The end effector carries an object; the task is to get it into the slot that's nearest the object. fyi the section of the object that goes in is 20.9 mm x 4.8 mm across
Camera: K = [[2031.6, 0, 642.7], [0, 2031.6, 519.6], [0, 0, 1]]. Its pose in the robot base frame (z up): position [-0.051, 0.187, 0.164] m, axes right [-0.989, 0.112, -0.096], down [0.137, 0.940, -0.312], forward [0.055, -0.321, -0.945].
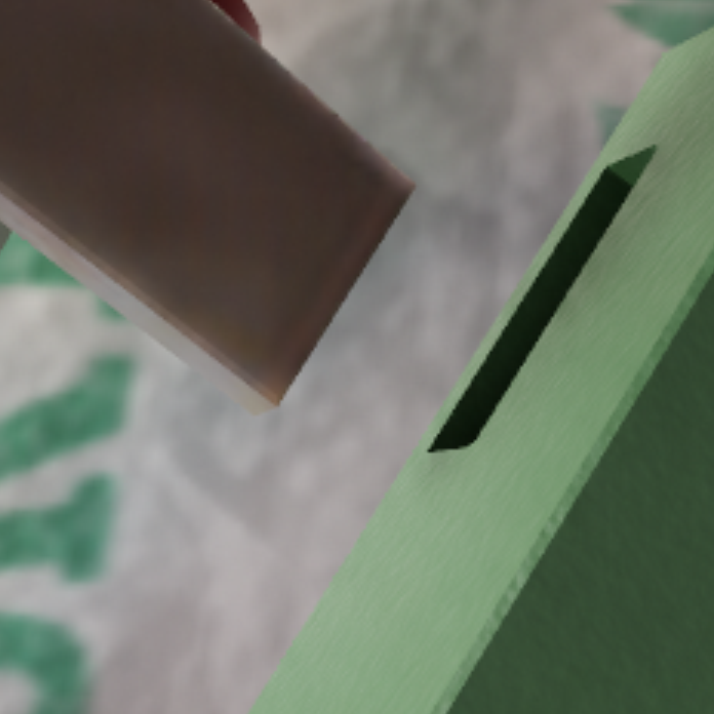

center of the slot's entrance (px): (542, 299)
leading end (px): (340, 300)
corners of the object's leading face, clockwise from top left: (395, 201), (425, 187), (281, 407), (254, 416)
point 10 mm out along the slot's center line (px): (433, 218)
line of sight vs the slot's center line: 77 deg
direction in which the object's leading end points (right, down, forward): [0.70, 0.58, 0.41]
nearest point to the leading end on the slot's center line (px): (414, 204)
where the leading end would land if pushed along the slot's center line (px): (469, 391)
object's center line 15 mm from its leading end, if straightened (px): (166, 176)
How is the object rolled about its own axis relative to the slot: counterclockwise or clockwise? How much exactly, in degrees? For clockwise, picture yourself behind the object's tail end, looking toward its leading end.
10 deg counterclockwise
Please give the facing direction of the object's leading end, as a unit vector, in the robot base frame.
[-0.59, 0.49, -0.64]
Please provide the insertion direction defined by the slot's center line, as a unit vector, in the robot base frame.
[-0.67, 0.49, -0.55]
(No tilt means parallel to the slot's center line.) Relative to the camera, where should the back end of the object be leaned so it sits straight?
Away from the camera
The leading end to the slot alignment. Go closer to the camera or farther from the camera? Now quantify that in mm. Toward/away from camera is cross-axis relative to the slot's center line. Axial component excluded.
1.8 mm closer
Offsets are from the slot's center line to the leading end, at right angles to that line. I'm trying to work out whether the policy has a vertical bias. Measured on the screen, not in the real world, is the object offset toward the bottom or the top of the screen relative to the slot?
Bottom
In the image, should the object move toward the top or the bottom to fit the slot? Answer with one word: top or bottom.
top
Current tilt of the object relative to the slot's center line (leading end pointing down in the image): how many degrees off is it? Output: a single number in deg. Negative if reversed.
4
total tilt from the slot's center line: 6 deg
